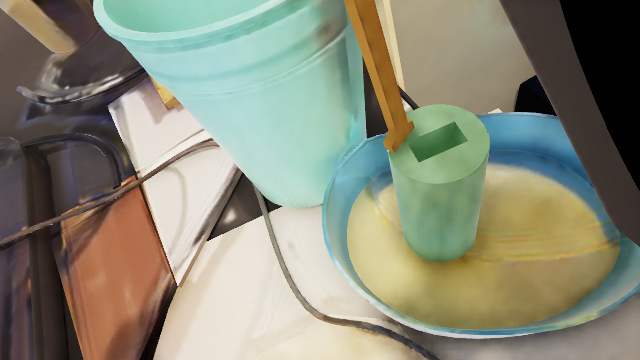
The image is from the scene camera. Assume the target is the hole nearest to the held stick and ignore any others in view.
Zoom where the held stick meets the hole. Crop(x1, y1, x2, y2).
crop(300, 10, 490, 200)
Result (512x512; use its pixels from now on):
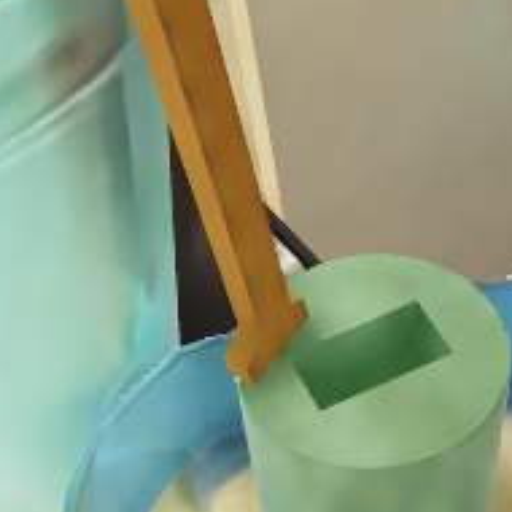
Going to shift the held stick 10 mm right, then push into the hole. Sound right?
No. Swing the held stick's top 6° right, pivoting on its lower end. Roll it 29° clockwise, as seen from its top. Then make that move, and slide it straight in.
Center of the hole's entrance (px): [369, 355]
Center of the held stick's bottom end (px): [270, 346]
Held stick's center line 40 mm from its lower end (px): [173, 40]
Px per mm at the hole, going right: 10.0
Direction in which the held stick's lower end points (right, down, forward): [0.34, 0.50, 0.80]
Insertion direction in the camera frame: [0.24, 0.52, 0.82]
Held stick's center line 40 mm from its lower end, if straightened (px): [225, 27]
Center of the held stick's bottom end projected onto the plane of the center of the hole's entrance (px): [272, 360]
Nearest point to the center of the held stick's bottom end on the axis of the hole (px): [368, 340]
